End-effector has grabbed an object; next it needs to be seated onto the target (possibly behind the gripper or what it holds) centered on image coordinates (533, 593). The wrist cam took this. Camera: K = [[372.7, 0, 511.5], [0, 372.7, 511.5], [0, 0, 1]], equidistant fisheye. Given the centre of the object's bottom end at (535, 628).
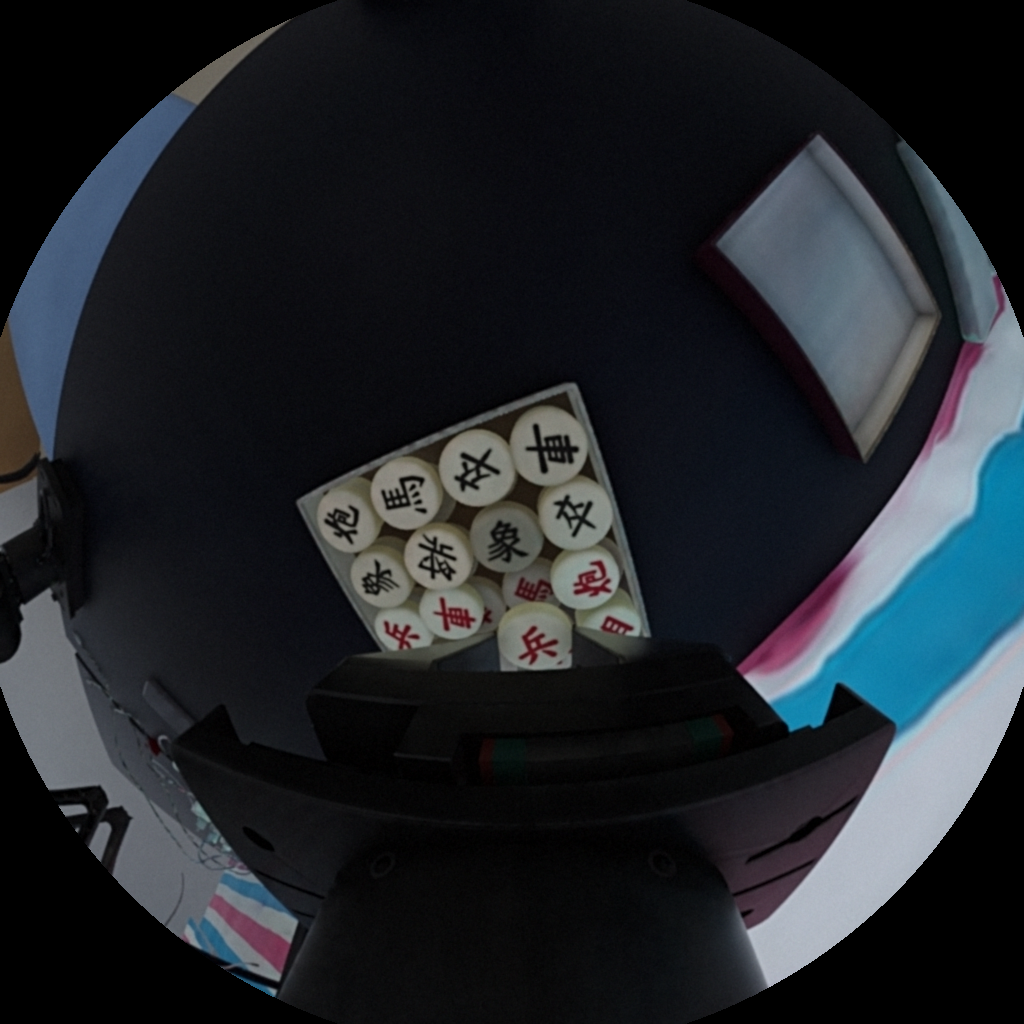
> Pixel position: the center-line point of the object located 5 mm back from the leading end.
(535, 637)
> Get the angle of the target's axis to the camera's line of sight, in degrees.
32.0°
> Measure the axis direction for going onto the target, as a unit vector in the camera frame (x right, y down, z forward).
[0.04, -0.33, 0.94]
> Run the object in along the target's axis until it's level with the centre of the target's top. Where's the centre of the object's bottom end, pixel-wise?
(534, 598)
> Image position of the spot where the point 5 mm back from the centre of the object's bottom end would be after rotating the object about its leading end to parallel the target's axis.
(535, 637)
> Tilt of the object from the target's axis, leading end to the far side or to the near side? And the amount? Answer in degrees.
Near side, 0.3°
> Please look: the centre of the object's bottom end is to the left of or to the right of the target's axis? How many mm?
0 mm
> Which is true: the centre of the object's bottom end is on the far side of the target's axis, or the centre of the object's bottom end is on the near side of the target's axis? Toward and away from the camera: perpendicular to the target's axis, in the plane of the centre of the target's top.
Far side
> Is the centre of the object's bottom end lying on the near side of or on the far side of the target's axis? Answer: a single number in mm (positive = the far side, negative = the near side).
3
